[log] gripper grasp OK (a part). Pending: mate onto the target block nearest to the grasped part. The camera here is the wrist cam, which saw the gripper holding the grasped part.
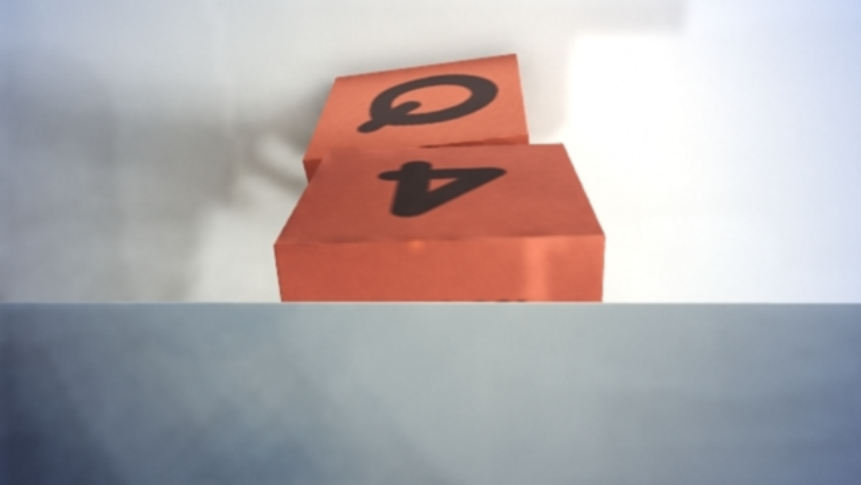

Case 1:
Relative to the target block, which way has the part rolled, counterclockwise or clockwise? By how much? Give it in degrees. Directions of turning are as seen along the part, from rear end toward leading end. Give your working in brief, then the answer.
Across its leading end, its midline runs from [337, 258] to [561, 252]
Matched to the target block, that would run from [339, 268] to [560, 241]
So it's rolled about 6° clockwise
=> Clockwise, 6 deg
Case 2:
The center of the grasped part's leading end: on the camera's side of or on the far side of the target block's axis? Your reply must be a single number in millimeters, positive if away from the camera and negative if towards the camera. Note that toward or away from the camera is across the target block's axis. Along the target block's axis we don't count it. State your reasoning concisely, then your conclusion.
Leading end at [448, 255], target block at [430, 242]
Gap along the axis ≈ 8.4 mm
Pushed straight on, it lands at [449, 234]
Its miss has a component of 8.9 px towards the camera
Scale that way ≈ 3.63 px/mm
Offset = 8.9 / 3.63 = 2.5 mm
=> -2.5
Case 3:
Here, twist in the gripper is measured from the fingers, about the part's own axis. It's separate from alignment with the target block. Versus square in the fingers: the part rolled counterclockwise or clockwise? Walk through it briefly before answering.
Across its leading end, its midline runs from [337, 258] to [561, 252]
Square in the fingers, that would run from [337, 255] to [560, 255]
So it's rolled about 2° counterclockwise
=> Counterclockwise
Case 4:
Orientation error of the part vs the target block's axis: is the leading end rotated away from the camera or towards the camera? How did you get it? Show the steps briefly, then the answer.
Leading end at [448, 255]
20 mm back along its center line: [446, 297]
If it were straight, that would be at [445, 312]
The difference has a component of 14.4 px towards the camera
At about 4.0 px/mm, that's 14.4 / 4.0 = 3.6 mm
Its rear end leans asin(3.6 / 20) = 10° that way, so its leading end points away from the camera
=> Away
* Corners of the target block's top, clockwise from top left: [299, 160], [528, 131], [546, 315], [349, 334]
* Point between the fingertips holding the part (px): [447, 288]
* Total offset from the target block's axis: 4.8 mm
